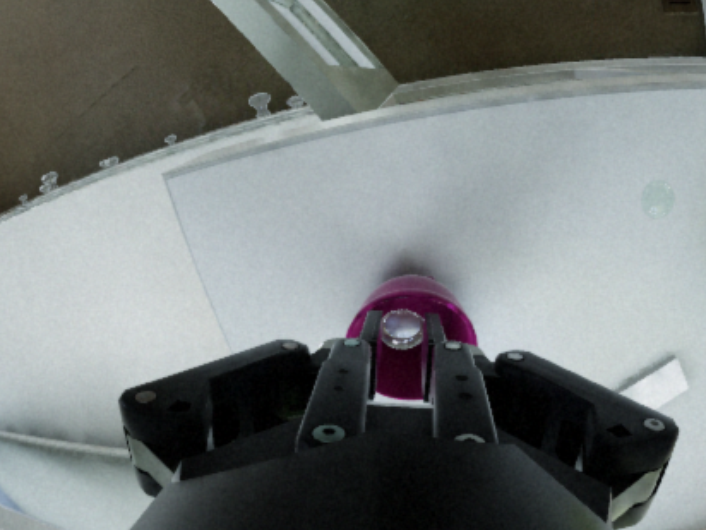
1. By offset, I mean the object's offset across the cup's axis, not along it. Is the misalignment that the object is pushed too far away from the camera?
No

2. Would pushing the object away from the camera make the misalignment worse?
No

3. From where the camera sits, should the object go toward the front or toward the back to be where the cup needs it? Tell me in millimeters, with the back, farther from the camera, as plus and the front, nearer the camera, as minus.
+17 mm

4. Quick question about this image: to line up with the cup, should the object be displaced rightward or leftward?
It should be displaced rightward.

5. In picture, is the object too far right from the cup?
No

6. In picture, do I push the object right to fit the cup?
Yes

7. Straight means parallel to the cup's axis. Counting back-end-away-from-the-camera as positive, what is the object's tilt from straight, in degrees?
8 degrees

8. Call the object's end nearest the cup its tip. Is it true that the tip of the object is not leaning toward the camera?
No
